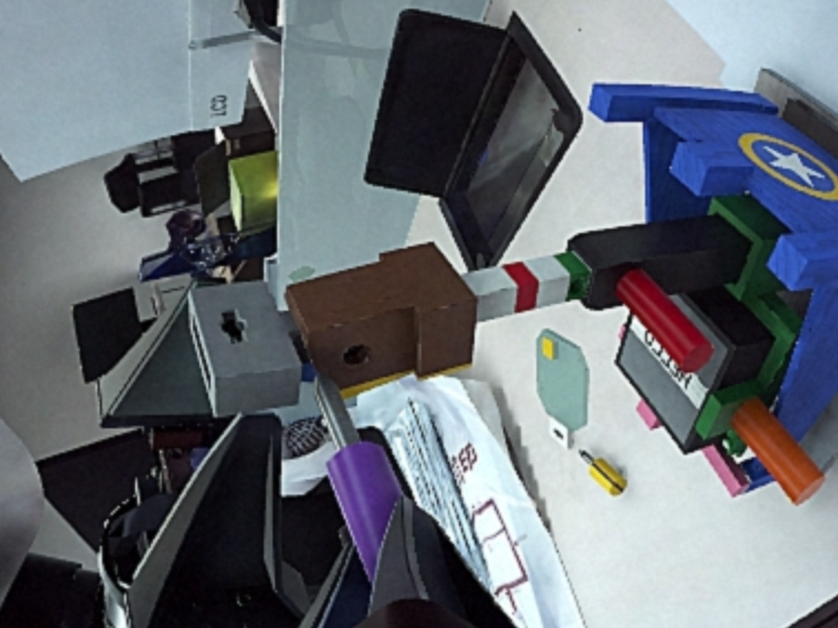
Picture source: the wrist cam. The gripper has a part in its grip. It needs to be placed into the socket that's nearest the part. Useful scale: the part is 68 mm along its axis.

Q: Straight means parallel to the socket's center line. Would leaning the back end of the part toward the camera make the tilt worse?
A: No
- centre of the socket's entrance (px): (356, 356)
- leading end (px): (319, 377)
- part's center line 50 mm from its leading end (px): (381, 524)
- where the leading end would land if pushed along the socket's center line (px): (315, 367)
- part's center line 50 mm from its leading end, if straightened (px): (382, 516)
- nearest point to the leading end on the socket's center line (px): (361, 366)
